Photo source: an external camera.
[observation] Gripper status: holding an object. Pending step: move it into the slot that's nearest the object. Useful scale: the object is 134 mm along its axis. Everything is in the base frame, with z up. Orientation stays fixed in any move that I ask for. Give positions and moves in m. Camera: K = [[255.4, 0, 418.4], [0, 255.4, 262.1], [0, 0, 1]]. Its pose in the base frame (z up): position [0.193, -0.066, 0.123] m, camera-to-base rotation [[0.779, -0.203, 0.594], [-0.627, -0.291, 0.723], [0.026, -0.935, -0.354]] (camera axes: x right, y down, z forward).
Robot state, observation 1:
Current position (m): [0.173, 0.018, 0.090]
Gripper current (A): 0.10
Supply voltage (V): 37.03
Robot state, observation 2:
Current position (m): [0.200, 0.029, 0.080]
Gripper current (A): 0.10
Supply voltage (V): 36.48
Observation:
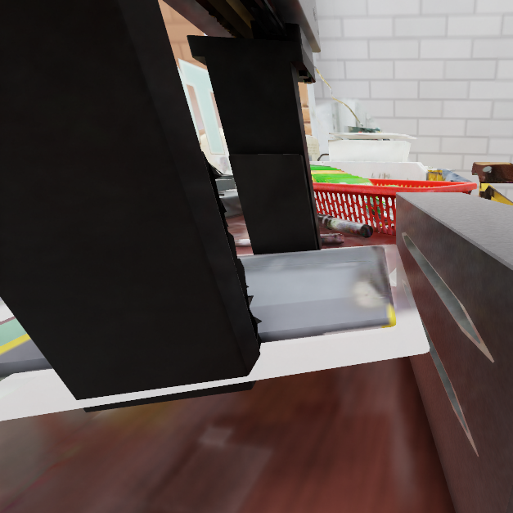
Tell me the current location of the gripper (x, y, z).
[0.200, 0.029, 0.080]
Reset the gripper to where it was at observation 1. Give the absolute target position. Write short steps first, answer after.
Now at [0.200, 0.029, 0.080]
Move by [-0.027, -0.011, 0.010]
x: 0.200 - 0.027 = 0.173
y: 0.029 - 0.011 = 0.018
z: 0.080 + 0.010 = 0.090
Final answer: [0.173, 0.018, 0.090]
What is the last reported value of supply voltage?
36.48 V
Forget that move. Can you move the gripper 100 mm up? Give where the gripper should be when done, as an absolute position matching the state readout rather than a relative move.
[0.200, 0.029, 0.180]
